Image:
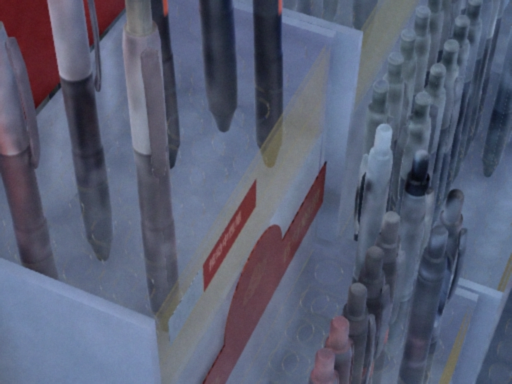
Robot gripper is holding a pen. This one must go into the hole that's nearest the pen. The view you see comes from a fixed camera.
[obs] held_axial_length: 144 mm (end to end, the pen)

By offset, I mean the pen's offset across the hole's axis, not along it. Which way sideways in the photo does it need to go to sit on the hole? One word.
right

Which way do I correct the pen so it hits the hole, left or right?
right

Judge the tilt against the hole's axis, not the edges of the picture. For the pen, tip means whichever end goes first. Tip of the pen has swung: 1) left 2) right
2

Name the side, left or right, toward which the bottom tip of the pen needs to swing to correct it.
left

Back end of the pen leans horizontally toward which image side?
Left

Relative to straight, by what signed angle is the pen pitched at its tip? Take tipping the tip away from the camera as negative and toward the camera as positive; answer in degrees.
-5°
